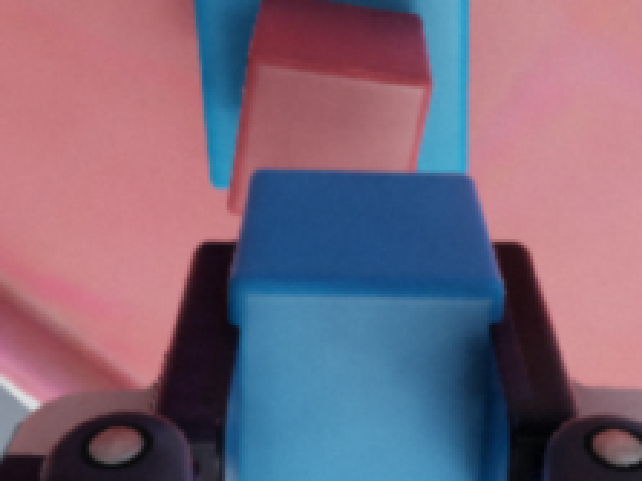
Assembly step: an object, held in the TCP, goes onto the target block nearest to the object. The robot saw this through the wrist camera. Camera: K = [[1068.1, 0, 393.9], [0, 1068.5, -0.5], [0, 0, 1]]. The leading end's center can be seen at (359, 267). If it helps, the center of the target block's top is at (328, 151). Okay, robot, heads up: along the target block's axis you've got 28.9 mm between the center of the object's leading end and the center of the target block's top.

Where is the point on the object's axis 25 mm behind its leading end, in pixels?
(361, 381)
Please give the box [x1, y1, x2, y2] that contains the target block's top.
[224, 54, 435, 241]
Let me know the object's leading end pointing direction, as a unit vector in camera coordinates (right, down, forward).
[-0.04, -0.27, 0.96]
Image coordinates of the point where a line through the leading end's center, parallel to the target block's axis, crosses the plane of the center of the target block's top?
(358, 160)
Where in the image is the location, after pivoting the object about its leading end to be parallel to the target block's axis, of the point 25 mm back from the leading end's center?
(360, 399)
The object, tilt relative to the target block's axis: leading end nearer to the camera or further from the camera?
further
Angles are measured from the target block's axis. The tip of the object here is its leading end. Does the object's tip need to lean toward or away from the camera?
It needs to lean toward the camera.
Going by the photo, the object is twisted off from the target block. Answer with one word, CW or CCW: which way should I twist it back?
CW
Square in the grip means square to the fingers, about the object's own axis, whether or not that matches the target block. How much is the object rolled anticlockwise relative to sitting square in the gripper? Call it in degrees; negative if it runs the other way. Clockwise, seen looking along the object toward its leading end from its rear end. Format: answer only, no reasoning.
-0.5
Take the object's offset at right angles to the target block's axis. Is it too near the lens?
No
